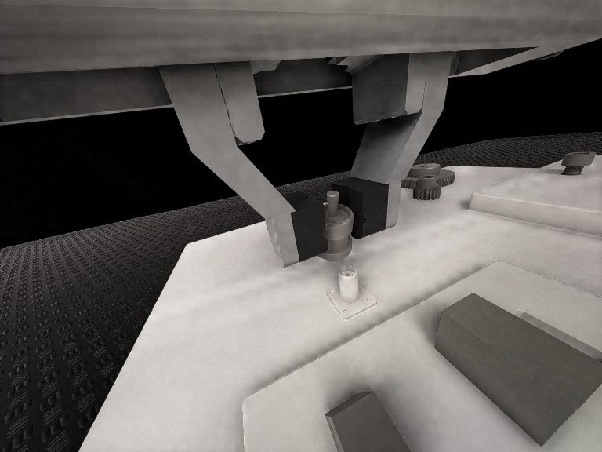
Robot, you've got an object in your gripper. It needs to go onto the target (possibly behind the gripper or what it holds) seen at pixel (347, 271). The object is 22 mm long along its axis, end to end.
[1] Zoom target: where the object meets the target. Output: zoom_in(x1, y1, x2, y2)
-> zoom_in(280, 160, 440, 320)
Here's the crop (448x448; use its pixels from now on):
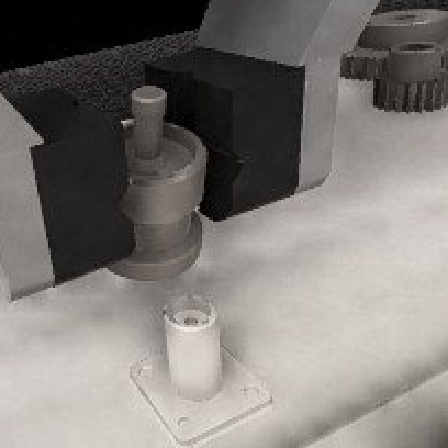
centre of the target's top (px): (190, 310)
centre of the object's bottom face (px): (144, 242)
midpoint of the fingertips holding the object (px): (148, 228)
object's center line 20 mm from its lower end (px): (148, 110)
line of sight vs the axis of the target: 50.2°
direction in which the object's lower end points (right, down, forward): [0.08, 0.80, 0.60]
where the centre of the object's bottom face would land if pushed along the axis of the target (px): (156, 339)
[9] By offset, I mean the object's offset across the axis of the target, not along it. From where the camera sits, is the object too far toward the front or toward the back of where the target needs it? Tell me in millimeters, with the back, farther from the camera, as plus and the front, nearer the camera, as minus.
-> -6.1 mm
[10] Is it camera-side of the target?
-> Yes.
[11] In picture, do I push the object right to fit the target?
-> Yes
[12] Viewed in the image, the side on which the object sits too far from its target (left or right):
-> Left
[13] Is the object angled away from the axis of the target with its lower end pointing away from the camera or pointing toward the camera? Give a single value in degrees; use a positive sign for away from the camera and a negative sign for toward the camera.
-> 11.7
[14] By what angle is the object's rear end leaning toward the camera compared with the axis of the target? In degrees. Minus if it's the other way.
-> 11.7
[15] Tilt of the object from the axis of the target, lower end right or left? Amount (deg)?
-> left, 6.9°
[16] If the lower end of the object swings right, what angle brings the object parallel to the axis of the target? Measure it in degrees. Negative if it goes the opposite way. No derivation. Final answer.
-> 6.9
